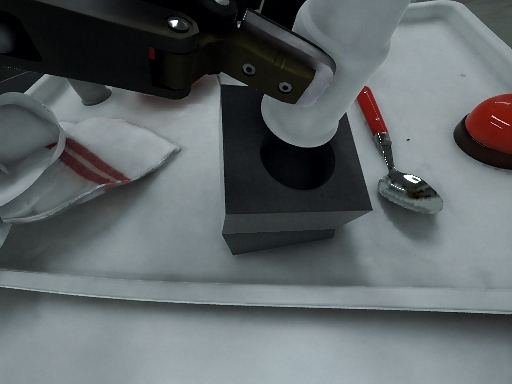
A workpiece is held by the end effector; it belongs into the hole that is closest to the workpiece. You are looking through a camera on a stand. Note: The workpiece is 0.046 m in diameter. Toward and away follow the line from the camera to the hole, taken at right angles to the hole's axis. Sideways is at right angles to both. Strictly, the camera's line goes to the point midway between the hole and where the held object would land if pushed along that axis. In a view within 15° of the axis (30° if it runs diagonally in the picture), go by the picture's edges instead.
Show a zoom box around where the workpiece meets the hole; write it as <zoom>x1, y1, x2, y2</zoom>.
<zoom>200, 0, 490, 290</zoom>
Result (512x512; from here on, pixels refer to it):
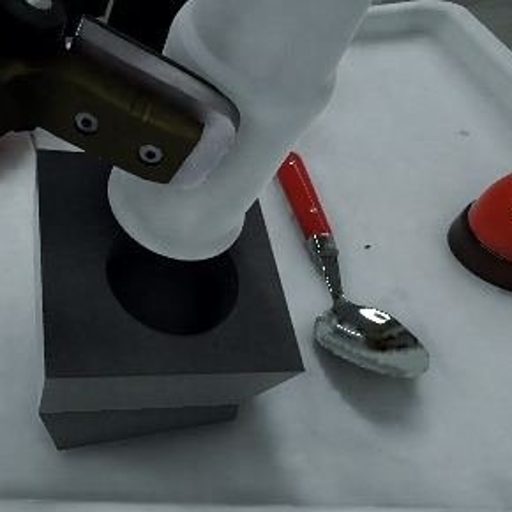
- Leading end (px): (176, 200)
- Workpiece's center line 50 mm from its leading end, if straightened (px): (253, 47)

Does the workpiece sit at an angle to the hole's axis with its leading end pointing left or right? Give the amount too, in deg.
Left, 1 degree
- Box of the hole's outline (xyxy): [105, 214, 239, 335]
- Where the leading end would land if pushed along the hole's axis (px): (164, 223)

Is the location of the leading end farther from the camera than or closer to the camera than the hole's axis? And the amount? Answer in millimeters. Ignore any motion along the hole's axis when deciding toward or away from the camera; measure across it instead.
Farther, 16 mm

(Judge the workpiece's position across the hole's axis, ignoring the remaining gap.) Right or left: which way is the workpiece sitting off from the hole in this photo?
left
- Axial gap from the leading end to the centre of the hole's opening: 12 mm
